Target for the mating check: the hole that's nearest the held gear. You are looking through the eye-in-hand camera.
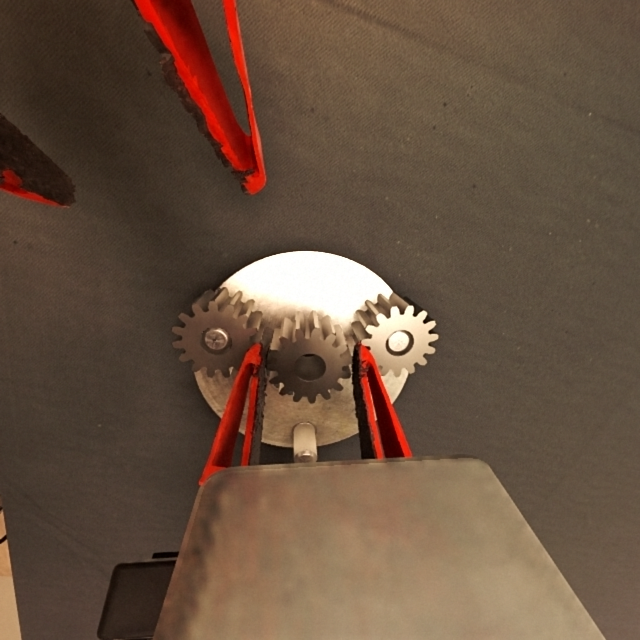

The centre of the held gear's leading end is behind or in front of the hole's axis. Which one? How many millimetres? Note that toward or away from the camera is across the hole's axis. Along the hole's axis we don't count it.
in front, 18 mm
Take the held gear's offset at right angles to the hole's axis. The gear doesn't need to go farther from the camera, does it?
Yes, it does.
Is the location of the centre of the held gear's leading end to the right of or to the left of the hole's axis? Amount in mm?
right, 2 mm
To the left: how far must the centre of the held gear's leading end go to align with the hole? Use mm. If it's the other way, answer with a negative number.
2
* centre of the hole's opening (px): (305, 363)
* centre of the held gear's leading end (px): (308, 344)
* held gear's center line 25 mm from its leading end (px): (309, 367)
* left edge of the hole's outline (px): (265, 367)
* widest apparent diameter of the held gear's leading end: 74 px
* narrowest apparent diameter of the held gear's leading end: 67 px
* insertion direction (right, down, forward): [-0.09, -0.36, 0.93]
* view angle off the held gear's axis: 26 degrees
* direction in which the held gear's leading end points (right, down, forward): [-0.07, -0.36, 0.93]
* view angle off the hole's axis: 30 degrees
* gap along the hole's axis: 11 mm
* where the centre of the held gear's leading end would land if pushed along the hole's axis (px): (307, 336)
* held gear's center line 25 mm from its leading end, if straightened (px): (310, 367)
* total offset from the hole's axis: 18 mm
